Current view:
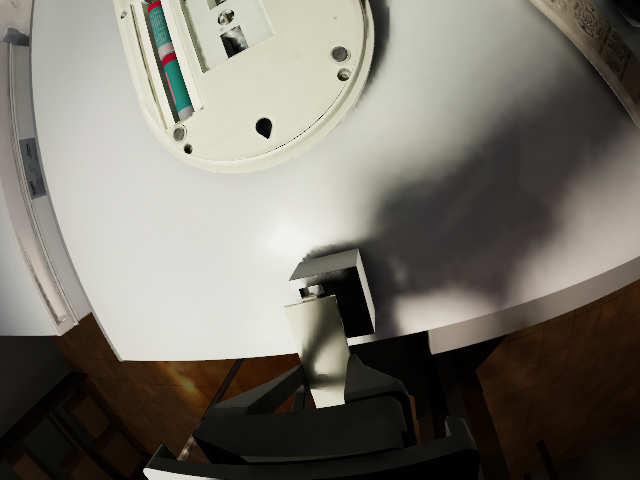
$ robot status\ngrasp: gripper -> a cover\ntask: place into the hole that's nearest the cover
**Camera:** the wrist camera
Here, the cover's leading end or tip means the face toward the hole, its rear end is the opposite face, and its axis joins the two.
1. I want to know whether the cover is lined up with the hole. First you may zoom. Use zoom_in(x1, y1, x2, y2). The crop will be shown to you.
zoom_in(260, 250, 360, 350)
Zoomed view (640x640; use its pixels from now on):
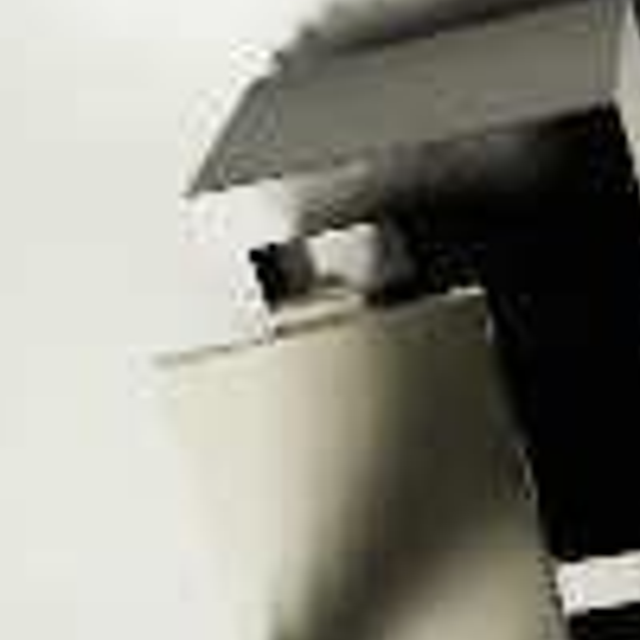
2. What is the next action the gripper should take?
Tilt the cover's rear end 13 degrees further from the camera, pivoting on its leading end. Move the cover 2.0 mm further from the camera. Then slide it straight in.
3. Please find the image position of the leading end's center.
(334, 303)
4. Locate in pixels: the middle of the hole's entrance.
(334, 279)
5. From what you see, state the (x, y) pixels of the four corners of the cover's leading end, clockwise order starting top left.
(280, 296), (379, 273), (389, 310), (290, 332)
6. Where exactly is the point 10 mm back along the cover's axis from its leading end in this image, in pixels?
(320, 336)
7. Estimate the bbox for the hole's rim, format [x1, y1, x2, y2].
[245, 218, 424, 338]
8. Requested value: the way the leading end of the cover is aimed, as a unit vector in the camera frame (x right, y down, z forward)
[0.10, -0.09, 0.99]
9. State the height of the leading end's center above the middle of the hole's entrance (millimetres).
7.4 mm
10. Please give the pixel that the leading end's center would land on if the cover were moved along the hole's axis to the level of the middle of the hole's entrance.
(348, 265)
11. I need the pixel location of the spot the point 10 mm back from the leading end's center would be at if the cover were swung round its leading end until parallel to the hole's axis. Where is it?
(314, 358)
